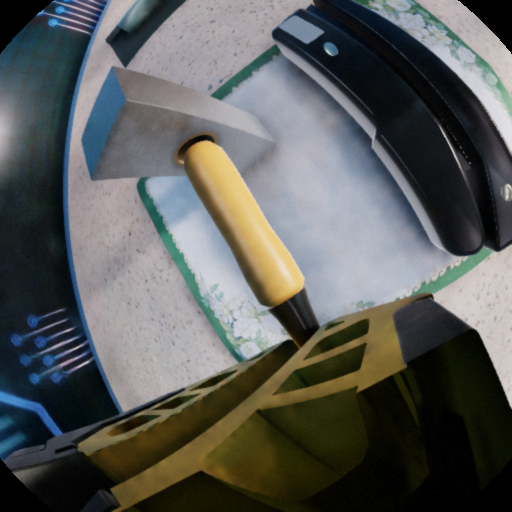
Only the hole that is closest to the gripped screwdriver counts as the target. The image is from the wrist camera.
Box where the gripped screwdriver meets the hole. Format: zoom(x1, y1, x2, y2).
zoom(100, 50, 290, 240)
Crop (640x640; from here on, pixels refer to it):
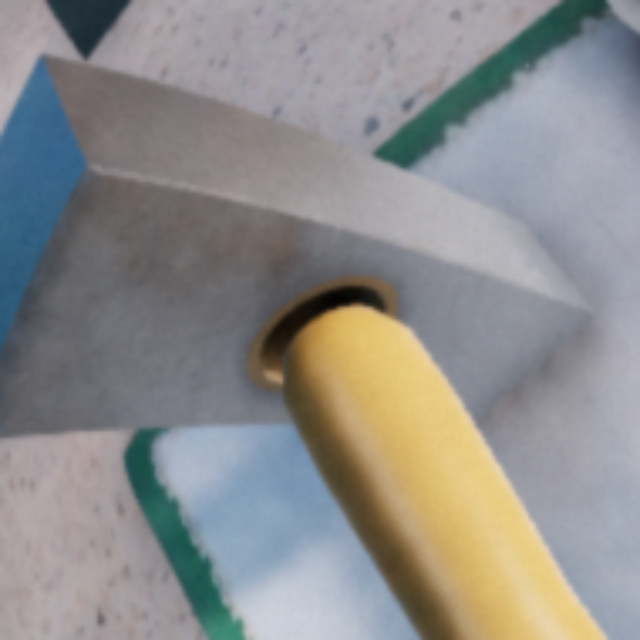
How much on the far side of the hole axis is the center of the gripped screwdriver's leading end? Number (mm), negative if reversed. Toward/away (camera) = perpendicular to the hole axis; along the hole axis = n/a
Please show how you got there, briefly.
Leading end at [330, 340], hole at [323, 336]
Gap along the axis ≈ 5.3 mm
Pushed straight in, it lands at [308, 305]
Its miss has a component of 34.5 px closer to the camera
Scale that way ≈ 5.1 px/mm
Offset = 34.5 / 5.1 = 6.8 mm
=> -6.8
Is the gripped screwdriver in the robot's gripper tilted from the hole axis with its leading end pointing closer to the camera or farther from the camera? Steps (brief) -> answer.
If it were straight, the gripped screwdriver would be seen about 57° from end-on
It's seen about 53° from end-on
Its rear end leans 57 - 53 = 4° closer to the camera, so its leading end points farther from the camera
=> farther
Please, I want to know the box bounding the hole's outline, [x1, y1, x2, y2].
[259, 286, 386, 383]
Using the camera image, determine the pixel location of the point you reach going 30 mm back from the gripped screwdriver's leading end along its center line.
[476, 582]
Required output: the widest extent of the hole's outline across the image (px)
141 px
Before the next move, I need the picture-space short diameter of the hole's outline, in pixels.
74 px
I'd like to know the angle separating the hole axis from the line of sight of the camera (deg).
56°
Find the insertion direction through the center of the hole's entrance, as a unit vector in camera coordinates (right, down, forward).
[-0.52, -0.85, 0.05]
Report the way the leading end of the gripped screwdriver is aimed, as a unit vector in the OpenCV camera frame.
[-0.51, -0.85, 0.11]
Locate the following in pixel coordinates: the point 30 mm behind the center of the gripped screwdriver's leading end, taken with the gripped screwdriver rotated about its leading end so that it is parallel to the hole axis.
[481, 585]
